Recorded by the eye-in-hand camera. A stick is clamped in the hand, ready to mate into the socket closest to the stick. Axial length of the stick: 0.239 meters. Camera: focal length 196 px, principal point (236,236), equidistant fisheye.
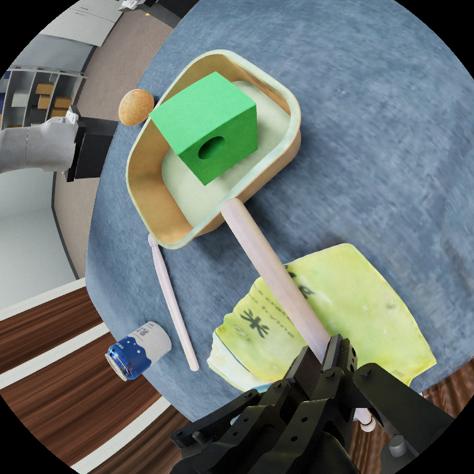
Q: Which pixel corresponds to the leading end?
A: (228,202)
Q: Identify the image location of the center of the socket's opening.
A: (211,148)
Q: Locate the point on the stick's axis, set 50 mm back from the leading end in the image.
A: (272,267)
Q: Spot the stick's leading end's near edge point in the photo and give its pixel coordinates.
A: (225,200)
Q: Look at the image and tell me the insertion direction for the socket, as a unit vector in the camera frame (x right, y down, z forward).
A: [-0.58, -0.81, 0.11]
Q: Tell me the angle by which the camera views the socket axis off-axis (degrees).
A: 58°
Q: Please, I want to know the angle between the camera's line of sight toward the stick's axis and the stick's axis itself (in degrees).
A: 70°
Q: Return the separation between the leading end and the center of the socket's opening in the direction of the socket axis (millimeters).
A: 34.4 mm
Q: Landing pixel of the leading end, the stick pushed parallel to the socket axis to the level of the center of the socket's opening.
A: (200,165)
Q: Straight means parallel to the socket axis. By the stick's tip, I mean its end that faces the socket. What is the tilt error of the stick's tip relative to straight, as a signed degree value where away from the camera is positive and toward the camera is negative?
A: +4°
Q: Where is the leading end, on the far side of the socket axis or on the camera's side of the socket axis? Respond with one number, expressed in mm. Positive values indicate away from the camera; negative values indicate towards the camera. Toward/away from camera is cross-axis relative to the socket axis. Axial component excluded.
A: 9.4
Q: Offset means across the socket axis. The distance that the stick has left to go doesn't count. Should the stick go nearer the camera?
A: Yes
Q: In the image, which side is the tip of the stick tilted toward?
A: Right
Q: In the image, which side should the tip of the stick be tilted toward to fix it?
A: Left
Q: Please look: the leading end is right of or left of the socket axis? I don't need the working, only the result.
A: left
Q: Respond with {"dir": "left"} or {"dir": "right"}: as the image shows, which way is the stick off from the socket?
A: {"dir": "left"}
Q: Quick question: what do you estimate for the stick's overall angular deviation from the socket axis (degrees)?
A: 4°
